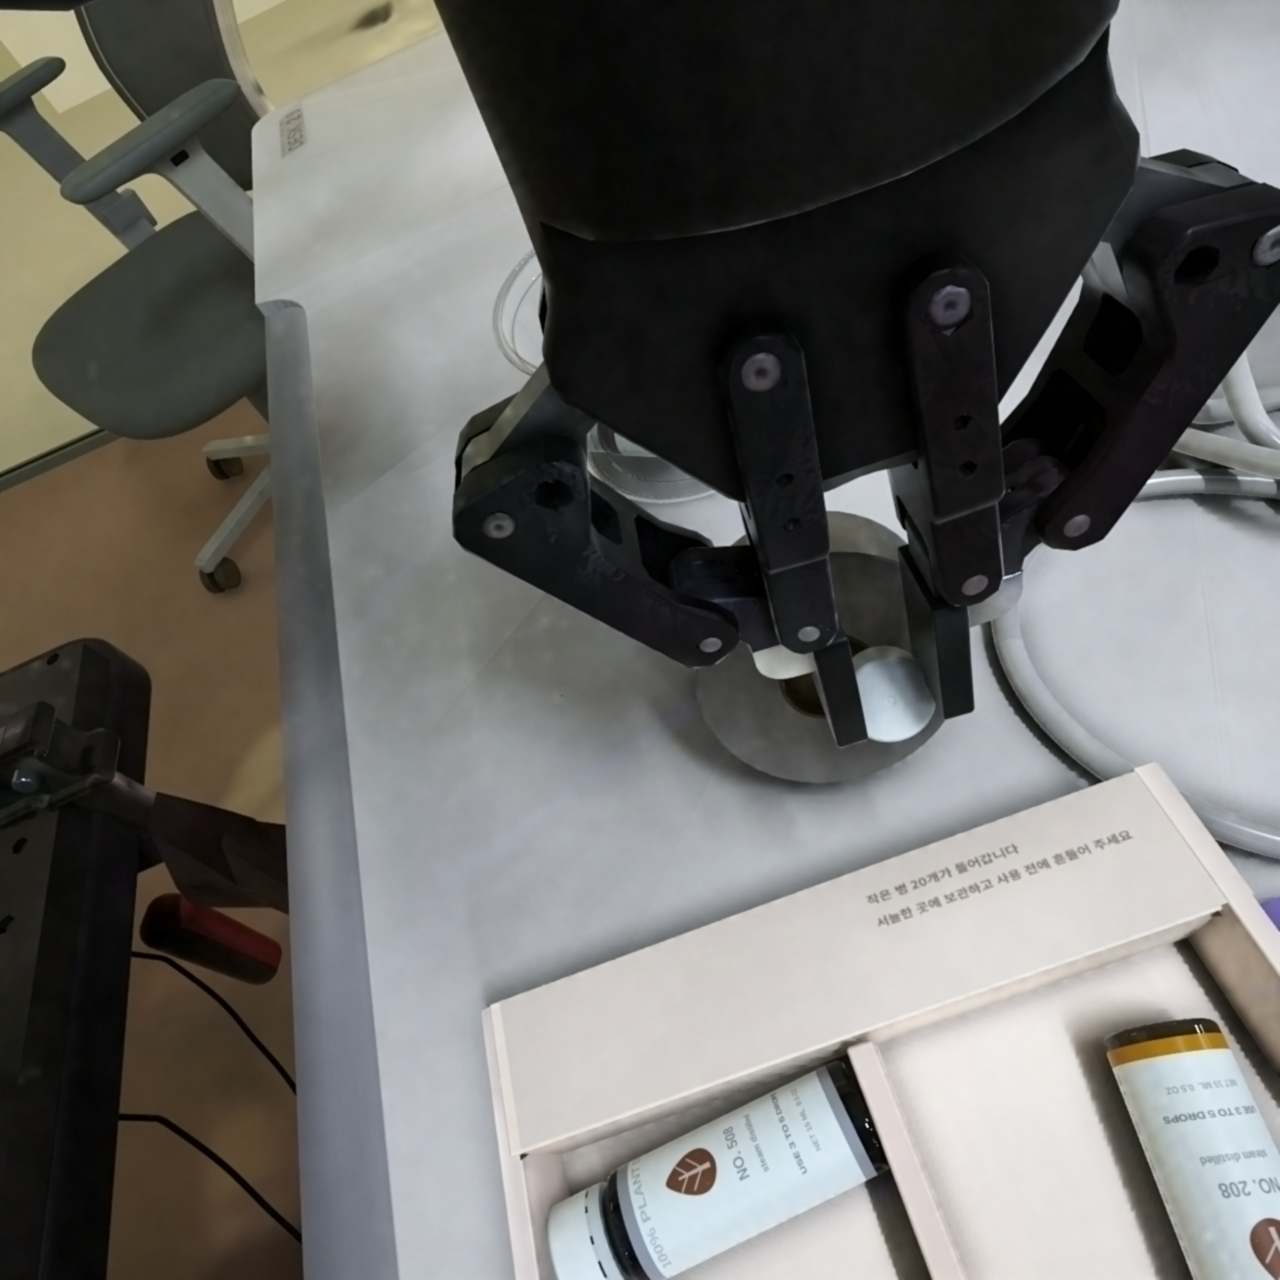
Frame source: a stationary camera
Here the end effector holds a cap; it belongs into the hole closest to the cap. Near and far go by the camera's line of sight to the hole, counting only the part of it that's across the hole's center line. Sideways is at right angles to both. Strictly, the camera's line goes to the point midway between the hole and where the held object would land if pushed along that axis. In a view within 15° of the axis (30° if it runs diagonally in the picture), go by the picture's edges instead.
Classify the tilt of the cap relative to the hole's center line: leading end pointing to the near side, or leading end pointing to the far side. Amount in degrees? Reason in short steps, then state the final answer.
Leading end at [882, 688]
10 mm back along its center line: [890, 700]
If it were straight, that would be at [891, 710]
The difference has a component of 8.5 px to the near side
At about 3.47 px/mm, that's 8.5 / 3.47 = 2.4 mm
Its rear end leans asin(2.4 / 10) = 14° that way, so its leading end points to the far side
Answer: Far side, 14 degrees

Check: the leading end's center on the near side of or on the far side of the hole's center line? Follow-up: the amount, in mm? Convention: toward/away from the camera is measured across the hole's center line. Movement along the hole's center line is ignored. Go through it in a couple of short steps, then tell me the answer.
Leading end at [882, 688], hole at [829, 677]
Gap along the axis ≈ 14.5 mm
Pushed straight in, it lands at [869, 659]
Its miss has a component of 4.2 px to the near side
Scale that way ≈ 3.19 px/mm
Offset = 4.2 / 3.19 = 1.3 mm
Answer: Near side, 1.3 mm

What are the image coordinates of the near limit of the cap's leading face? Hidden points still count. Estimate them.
[867, 648]

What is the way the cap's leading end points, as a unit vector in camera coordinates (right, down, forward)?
[0.08, -0.24, 0.97]

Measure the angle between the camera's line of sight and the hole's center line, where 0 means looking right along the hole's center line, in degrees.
33 degrees

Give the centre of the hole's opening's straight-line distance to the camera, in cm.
22.7 cm
